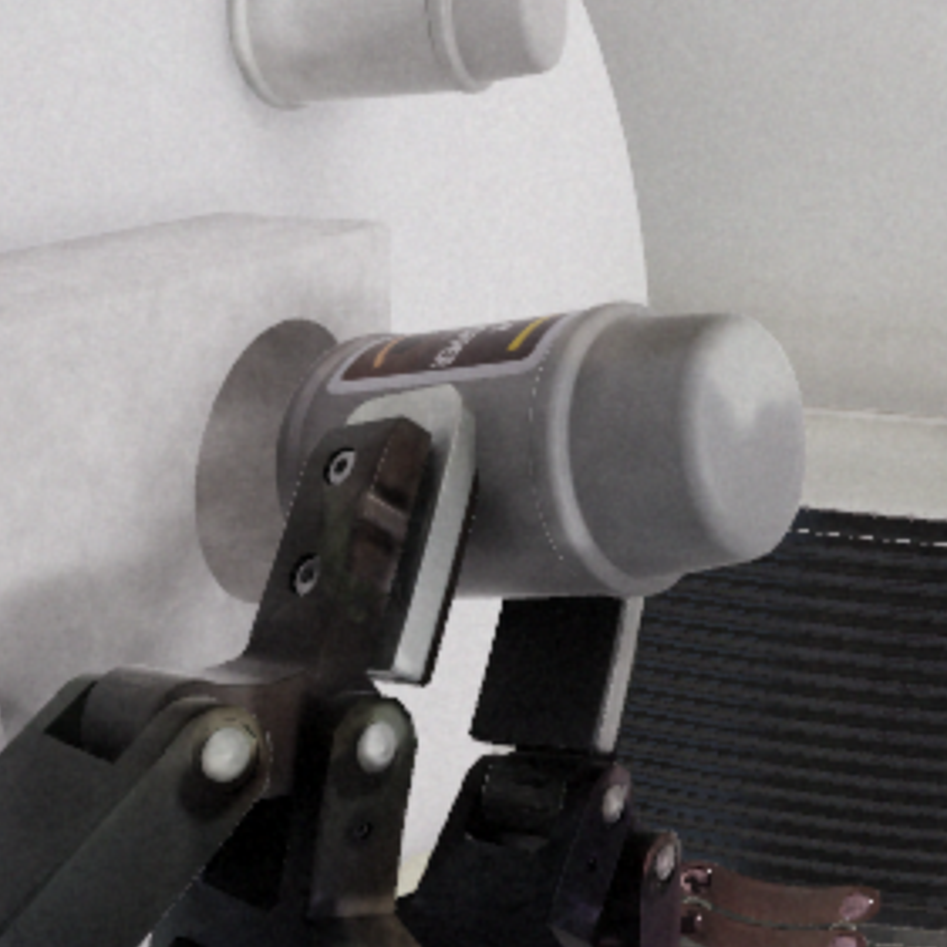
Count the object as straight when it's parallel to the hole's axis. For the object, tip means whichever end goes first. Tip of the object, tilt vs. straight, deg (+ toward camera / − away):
-25°
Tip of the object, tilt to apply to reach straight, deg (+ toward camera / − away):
25°
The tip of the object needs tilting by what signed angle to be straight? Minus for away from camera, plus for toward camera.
+25°
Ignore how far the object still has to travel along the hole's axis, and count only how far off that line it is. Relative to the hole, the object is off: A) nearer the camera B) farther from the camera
B
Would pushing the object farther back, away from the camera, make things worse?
Yes
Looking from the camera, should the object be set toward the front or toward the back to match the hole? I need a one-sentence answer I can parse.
It should be set toward the front.
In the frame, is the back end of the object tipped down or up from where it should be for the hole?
up
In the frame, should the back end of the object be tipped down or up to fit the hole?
down
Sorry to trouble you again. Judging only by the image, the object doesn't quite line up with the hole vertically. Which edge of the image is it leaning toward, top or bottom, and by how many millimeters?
Top, 2 mm
